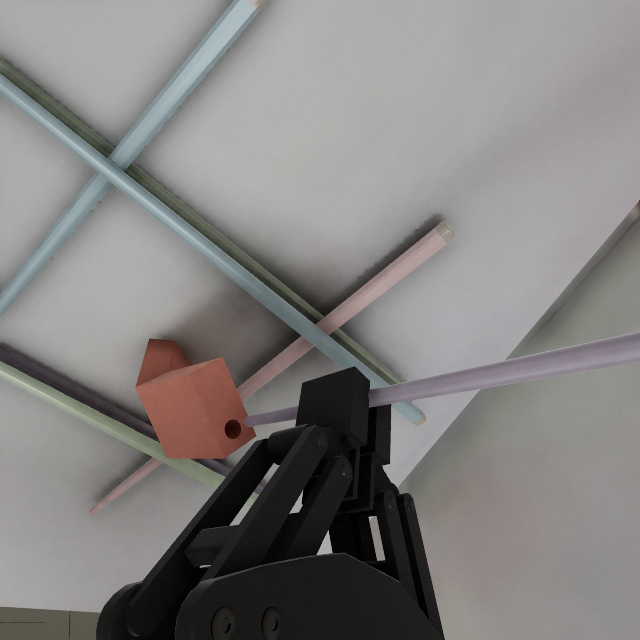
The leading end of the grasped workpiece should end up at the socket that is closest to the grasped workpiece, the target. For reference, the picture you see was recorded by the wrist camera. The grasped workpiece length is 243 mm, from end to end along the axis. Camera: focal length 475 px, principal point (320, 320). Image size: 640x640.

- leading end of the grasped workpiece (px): (246, 422)
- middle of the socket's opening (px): (232, 429)
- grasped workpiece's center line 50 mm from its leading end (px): (374, 397)
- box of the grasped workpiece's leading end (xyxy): [242, 416, 250, 427]
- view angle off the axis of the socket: 33 degrees
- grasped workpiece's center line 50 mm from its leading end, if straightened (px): (357, 412)
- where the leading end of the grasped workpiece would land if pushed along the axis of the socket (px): (232, 423)

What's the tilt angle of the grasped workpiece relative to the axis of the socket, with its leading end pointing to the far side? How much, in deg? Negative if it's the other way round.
-9

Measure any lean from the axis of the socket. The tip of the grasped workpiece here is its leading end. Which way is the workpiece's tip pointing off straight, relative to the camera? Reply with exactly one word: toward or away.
toward

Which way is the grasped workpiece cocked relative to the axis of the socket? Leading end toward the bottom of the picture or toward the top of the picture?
down

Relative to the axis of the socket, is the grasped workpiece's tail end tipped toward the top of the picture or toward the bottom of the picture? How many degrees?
up, 4 degrees
